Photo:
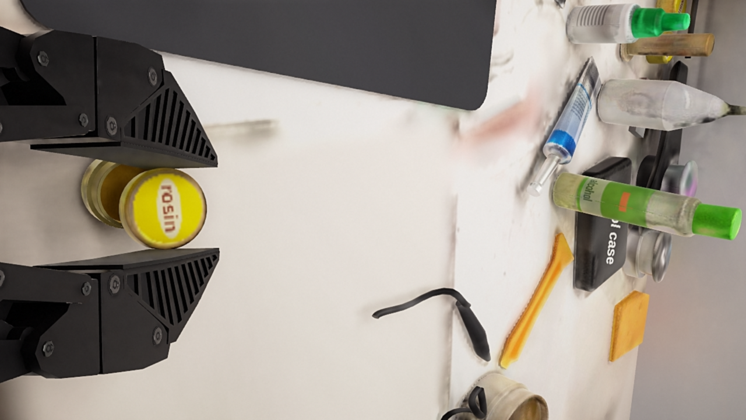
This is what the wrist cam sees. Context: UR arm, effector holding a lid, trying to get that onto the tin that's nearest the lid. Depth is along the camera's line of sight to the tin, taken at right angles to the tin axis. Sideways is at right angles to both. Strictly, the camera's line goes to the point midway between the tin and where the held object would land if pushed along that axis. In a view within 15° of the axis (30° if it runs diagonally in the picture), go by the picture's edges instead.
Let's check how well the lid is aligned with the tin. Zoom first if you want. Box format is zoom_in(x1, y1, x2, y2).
zoom_in(50, 90, 250, 290)
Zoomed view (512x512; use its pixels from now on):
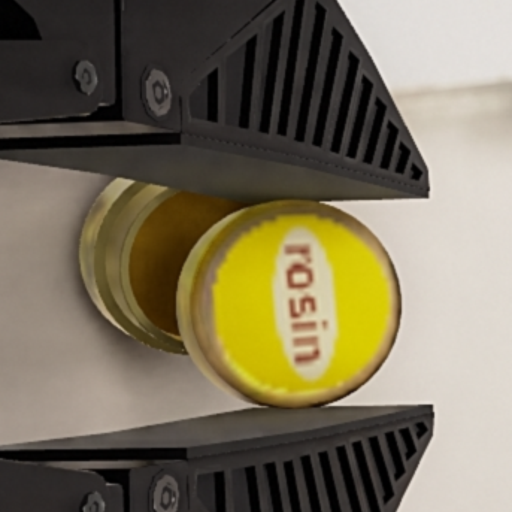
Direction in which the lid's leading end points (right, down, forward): [-0.64, 0.02, 0.77]
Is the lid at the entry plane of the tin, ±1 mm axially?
No
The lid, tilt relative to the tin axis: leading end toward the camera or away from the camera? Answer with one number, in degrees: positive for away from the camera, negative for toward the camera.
9
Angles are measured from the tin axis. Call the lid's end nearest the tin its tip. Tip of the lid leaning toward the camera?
No
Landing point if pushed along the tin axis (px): x=255, y=291
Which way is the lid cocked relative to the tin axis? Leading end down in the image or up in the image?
Down
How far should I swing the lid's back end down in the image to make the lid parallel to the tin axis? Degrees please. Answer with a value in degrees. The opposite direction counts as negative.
9
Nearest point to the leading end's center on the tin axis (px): x=244, y=278
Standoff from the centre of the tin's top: 10.8 mm
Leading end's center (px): x=284, y=305
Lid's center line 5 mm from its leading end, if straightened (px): x=298, y=311
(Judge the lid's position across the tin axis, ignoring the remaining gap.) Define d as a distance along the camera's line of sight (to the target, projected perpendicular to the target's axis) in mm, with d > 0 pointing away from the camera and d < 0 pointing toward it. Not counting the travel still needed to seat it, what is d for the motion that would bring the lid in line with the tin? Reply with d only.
-7.2
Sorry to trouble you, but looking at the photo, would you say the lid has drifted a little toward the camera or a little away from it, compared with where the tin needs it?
away
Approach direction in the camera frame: [-0.67, -0.19, 0.71]
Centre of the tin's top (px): x=216, y=265
